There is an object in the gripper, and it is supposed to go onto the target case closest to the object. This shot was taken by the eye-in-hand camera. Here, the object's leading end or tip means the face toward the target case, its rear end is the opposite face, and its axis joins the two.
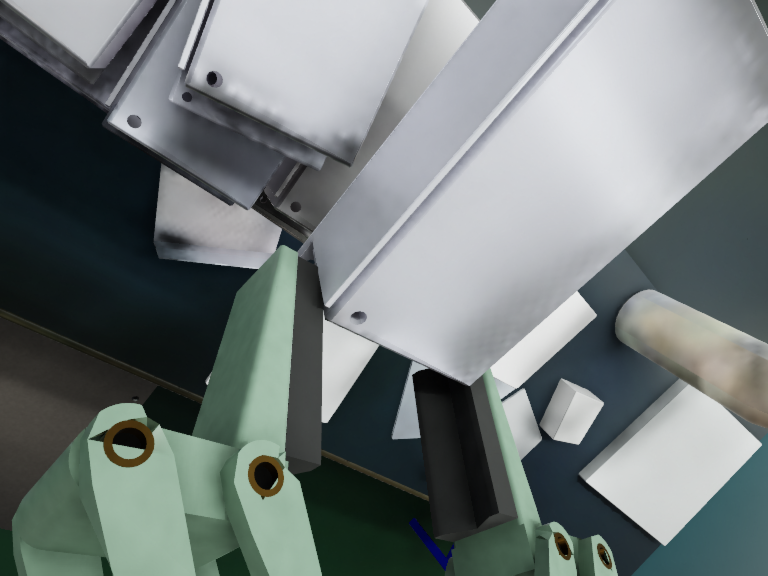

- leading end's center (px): [488, 161]
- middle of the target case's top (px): [401, 135]
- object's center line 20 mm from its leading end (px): [520, 194]
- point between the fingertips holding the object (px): [373, 319]
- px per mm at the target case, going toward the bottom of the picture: 2.8
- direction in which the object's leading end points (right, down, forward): [-0.21, -0.60, 0.78]
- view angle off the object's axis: 33 degrees
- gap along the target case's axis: 61.9 mm
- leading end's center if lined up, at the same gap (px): [488, 162]
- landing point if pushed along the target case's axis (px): [401, 134]
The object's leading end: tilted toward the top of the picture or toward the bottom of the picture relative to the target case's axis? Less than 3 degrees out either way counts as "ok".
up
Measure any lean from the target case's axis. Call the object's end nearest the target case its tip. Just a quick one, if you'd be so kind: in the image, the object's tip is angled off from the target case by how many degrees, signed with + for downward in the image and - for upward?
-14°
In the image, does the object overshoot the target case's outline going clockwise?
No.
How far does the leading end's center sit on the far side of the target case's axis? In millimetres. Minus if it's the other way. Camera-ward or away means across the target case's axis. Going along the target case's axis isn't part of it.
-0.2
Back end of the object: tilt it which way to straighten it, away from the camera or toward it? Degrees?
Away from the camera, 4°
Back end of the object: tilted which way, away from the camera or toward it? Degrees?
Toward the camera, 4°
